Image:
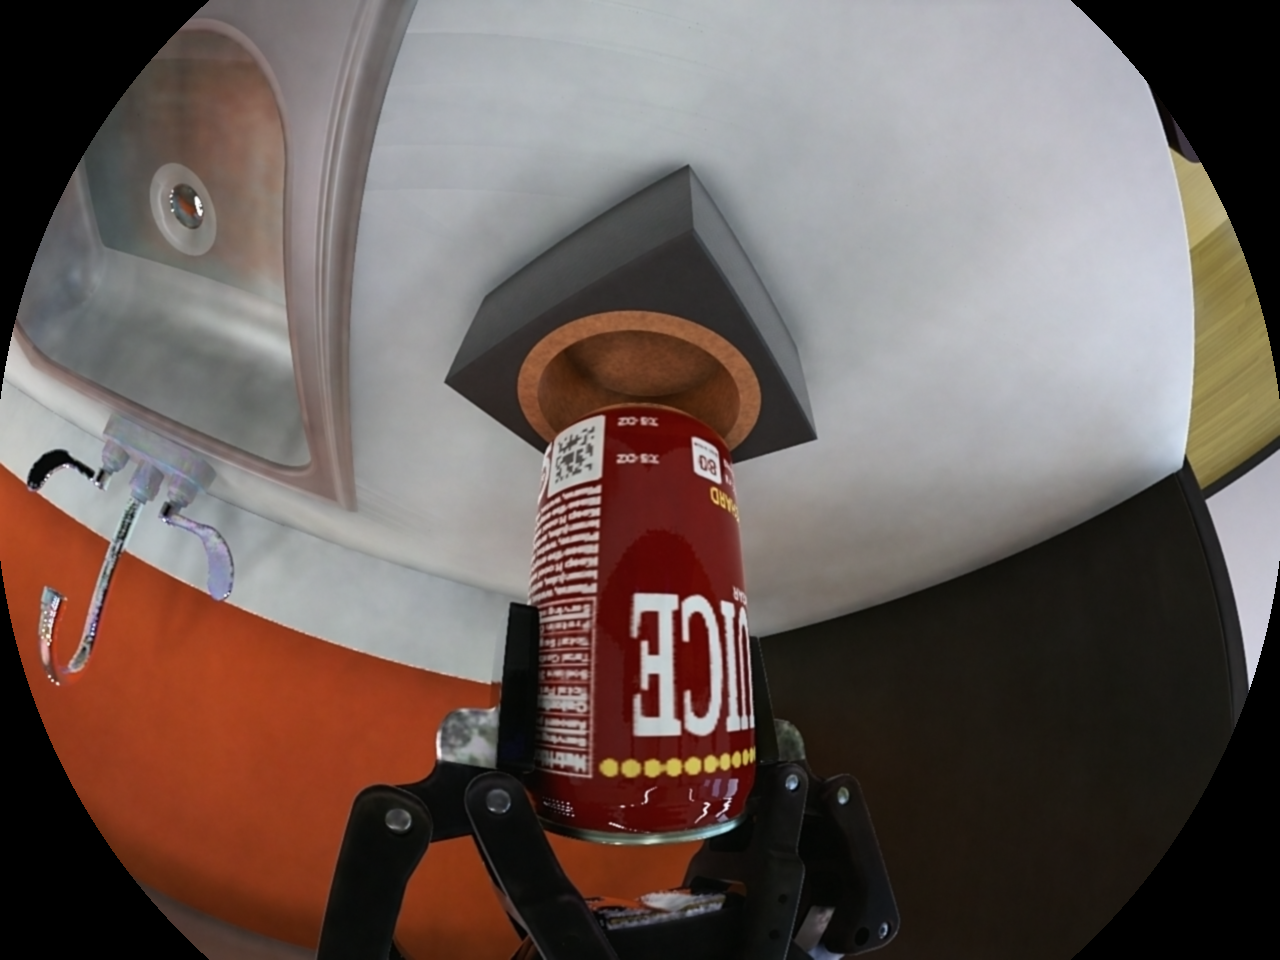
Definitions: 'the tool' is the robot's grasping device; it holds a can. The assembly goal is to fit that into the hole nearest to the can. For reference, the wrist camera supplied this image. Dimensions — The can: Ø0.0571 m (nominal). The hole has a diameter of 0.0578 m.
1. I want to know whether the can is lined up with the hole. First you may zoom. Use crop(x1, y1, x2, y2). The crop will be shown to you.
crop(350, 200, 1040, 890)
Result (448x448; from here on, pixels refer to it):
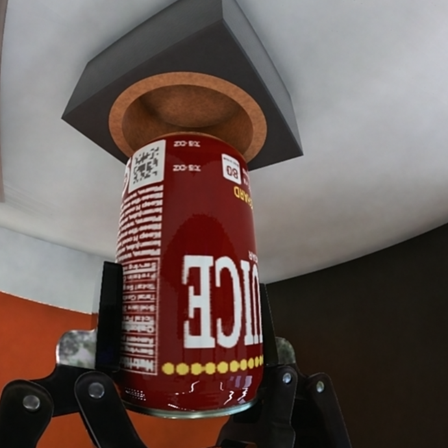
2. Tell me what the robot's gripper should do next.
Swing the can's back end 4° to the left, pivoting on its leading end. Move the can 1.0 mm to the left and 17.3 mm toward the viewer. Then guide it straight in.
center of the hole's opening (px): (186, 135)
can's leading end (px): (186, 163)
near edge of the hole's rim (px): (191, 84)
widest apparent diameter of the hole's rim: 132 px
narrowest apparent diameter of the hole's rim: 86 px
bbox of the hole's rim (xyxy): [121, 84, 253, 171]
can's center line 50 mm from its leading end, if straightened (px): (178, 265)
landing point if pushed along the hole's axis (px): (187, 158)
